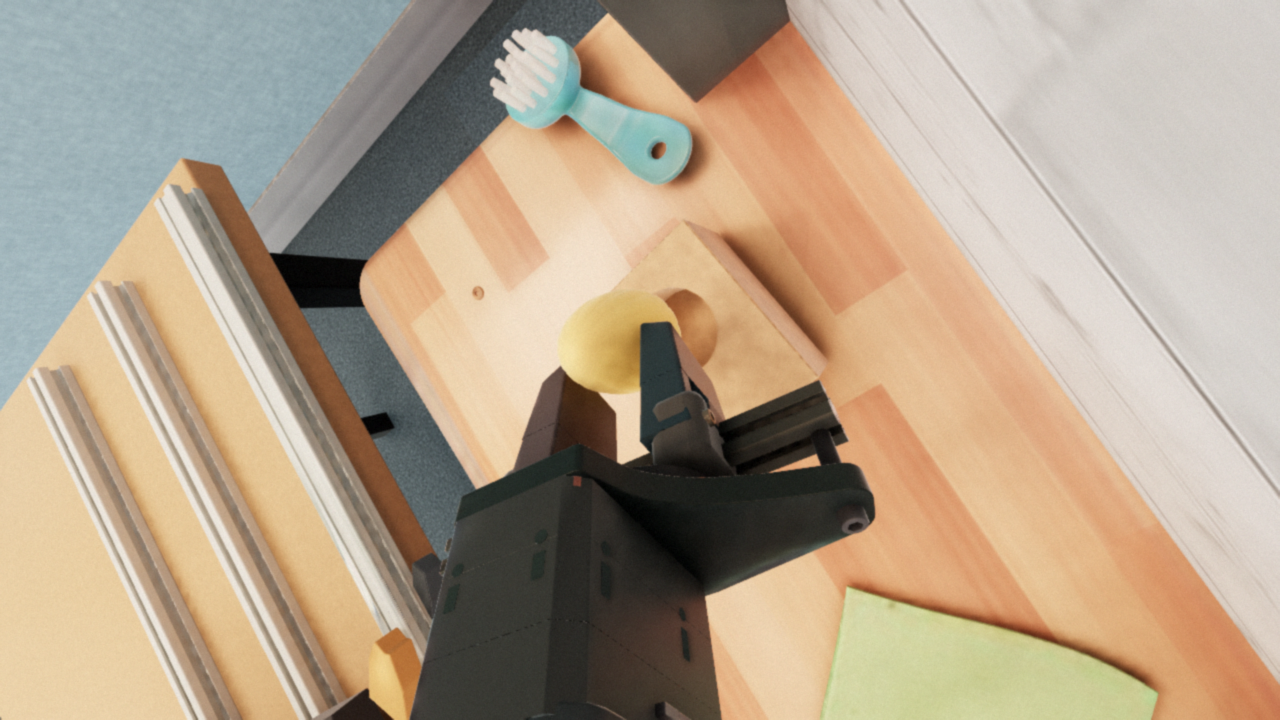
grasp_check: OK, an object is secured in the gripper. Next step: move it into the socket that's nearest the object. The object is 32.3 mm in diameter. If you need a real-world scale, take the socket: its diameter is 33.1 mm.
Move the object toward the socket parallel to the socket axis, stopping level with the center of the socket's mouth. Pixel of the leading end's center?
[665, 334]
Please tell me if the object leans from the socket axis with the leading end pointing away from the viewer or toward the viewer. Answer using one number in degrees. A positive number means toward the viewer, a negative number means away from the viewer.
-3
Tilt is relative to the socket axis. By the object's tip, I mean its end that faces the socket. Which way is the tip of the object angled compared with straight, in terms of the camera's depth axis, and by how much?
Away from the camera, 3°
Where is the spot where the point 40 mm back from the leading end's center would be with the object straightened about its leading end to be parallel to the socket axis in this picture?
[572, 351]
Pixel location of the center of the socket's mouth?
[673, 333]
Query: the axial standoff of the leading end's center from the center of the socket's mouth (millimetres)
32 mm
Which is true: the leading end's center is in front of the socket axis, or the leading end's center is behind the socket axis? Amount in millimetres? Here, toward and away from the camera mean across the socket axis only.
behind, 3 mm
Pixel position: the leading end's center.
[632, 340]
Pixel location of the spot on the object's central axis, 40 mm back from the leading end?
[579, 349]
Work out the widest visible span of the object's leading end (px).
102 px
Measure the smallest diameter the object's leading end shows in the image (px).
95 px
